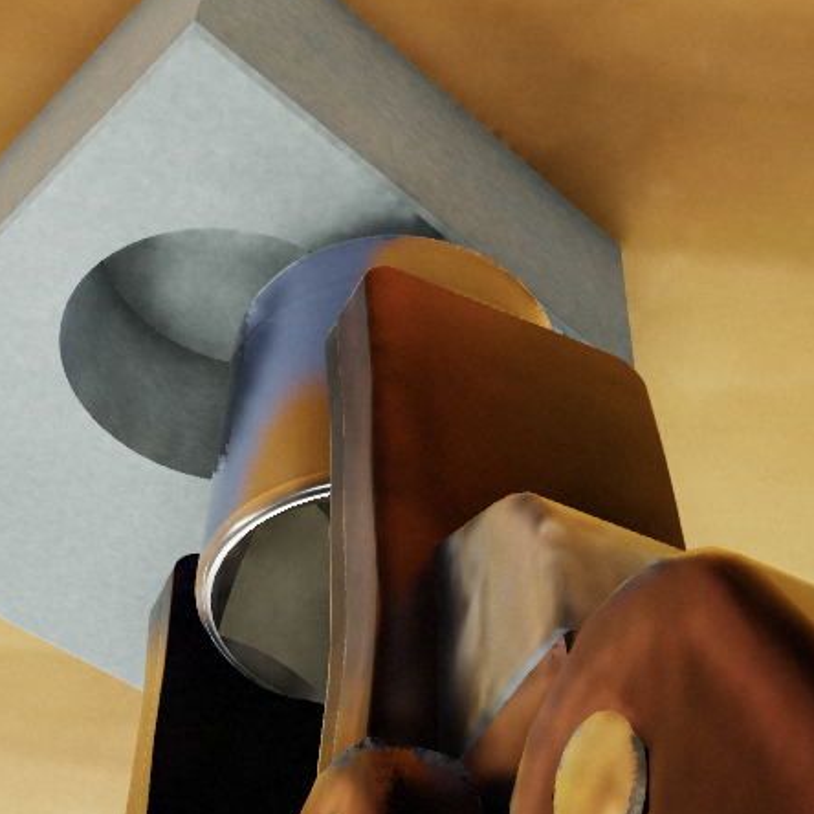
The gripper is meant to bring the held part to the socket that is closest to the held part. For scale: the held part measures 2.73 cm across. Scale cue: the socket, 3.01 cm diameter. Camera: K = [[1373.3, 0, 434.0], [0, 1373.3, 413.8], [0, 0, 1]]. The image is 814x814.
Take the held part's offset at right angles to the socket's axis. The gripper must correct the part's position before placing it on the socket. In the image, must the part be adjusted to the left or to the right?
To the left
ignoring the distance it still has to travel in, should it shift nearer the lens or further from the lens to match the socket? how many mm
further from the lens, 6.0 mm
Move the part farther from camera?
Yes
